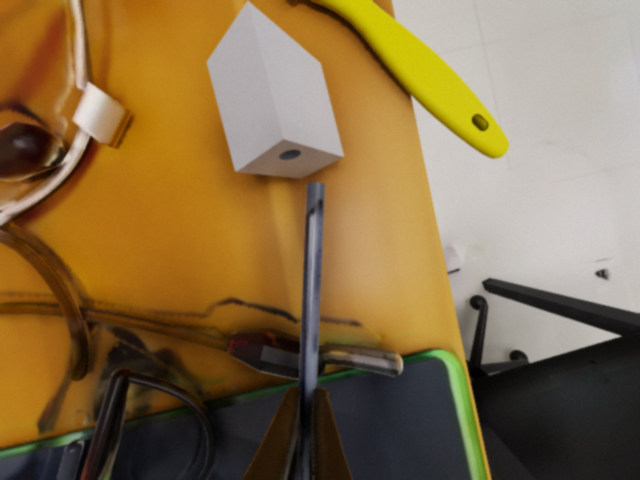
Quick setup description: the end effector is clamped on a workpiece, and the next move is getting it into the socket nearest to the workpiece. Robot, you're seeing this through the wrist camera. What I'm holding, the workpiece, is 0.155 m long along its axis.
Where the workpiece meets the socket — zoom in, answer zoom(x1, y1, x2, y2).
zoom(250, 110, 400, 260)
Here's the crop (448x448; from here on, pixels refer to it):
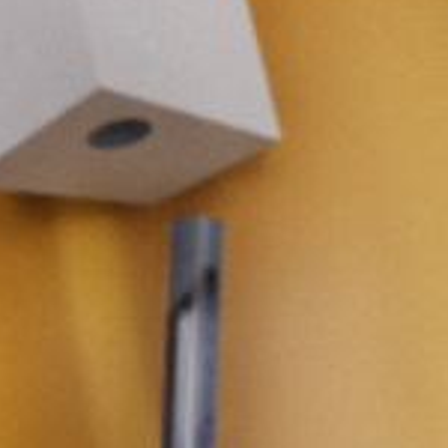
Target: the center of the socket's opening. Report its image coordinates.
x=119, y=134
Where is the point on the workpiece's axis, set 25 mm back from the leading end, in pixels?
x=188, y=418
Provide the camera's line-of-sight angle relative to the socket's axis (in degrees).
68°
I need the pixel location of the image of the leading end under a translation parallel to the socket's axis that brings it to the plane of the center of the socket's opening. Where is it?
x=170, y=121
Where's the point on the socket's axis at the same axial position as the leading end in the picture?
x=145, y=235
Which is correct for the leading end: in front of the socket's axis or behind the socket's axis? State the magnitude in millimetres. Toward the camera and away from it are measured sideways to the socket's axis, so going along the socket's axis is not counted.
Behind, 0.1 mm
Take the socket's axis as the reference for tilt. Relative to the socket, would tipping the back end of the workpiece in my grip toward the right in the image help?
Yes
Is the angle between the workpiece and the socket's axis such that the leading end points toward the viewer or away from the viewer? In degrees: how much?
0°
